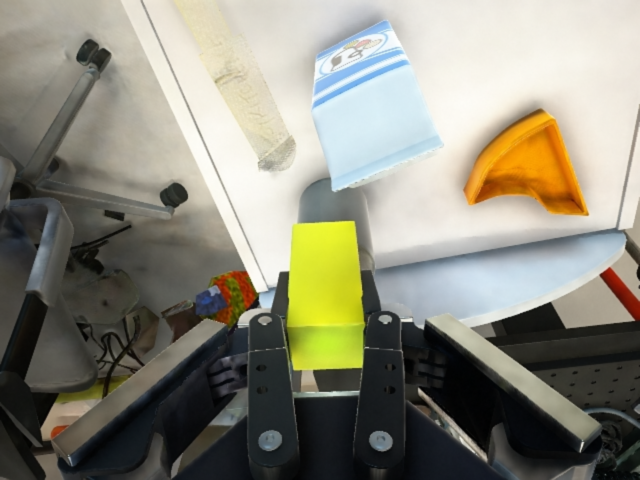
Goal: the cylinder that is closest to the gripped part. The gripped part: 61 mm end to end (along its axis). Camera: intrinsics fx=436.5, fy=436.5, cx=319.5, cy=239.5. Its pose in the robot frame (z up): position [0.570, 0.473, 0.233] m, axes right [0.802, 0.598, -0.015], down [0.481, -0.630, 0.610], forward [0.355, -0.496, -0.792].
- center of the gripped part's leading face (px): x=325, y=244
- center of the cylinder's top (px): x=333, y=270
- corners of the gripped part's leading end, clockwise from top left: x=292, y=223, x=354, y=219, x=355, y=264, x=297, y=267
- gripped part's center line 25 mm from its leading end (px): x=325, y=281
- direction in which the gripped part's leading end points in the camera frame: [-0.01, -0.66, 0.75]
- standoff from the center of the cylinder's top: 0.28 cm
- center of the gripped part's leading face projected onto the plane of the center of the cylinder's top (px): x=325, y=241
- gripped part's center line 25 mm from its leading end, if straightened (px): x=324, y=279
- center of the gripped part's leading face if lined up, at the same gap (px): x=333, y=273

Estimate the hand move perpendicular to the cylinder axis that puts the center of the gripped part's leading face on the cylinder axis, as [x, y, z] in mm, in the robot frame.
[15.2, -12.6, 0.0]

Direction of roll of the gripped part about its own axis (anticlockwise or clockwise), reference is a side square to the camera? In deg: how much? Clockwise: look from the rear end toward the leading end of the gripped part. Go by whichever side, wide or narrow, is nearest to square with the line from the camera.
2 deg anticlockwise

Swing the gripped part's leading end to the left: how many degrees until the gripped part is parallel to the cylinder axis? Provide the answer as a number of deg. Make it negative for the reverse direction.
-1

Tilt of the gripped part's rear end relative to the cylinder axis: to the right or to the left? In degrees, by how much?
1 deg right

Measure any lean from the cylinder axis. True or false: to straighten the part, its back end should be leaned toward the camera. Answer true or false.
true

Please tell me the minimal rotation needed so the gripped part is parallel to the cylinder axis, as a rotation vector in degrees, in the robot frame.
[-2, -3, 0]

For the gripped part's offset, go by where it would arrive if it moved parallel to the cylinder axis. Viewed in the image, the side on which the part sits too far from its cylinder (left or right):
Left

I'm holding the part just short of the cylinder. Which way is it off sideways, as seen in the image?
Left.

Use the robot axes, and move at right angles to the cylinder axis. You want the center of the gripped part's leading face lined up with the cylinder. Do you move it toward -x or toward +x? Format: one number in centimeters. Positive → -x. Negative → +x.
-1.52

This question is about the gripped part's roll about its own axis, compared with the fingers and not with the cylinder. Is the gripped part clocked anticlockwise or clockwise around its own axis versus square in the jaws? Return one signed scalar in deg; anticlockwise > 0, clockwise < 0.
1

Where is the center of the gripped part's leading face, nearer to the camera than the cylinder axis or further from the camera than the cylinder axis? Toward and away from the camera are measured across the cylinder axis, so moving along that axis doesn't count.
nearer
